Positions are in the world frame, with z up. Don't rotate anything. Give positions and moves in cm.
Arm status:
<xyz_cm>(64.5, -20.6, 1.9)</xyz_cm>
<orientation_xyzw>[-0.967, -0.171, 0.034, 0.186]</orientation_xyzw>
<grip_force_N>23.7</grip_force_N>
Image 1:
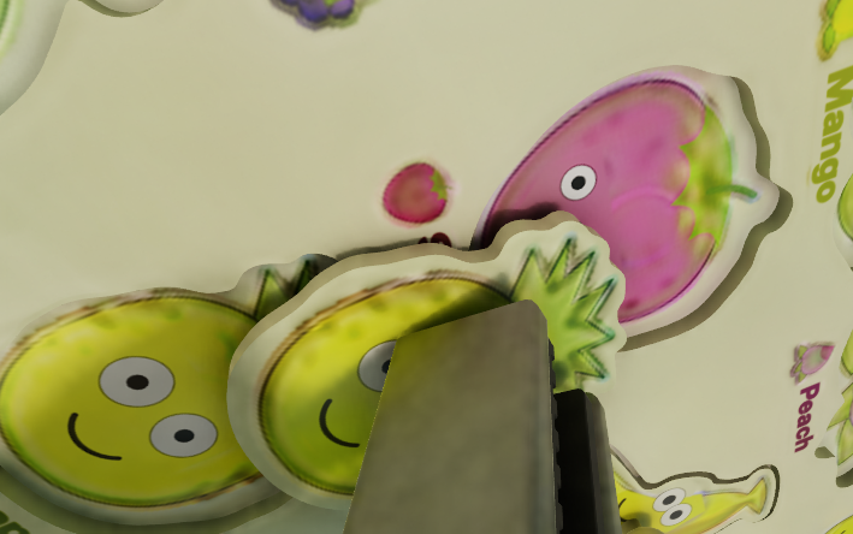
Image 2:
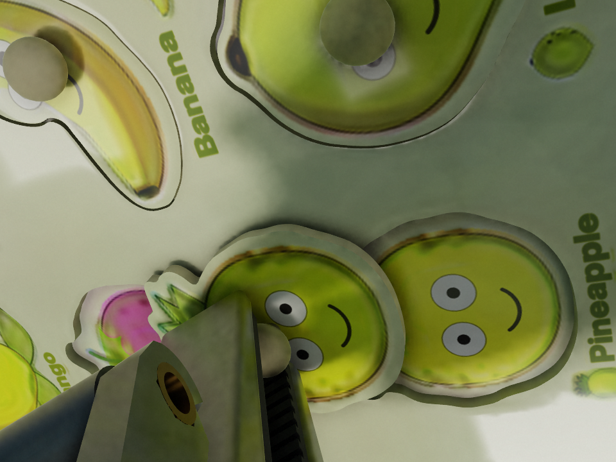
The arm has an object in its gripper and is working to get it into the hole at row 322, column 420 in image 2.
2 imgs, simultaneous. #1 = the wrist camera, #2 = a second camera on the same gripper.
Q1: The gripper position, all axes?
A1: (64.5, -20.6, 1.9)

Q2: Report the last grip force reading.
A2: 23.7 N
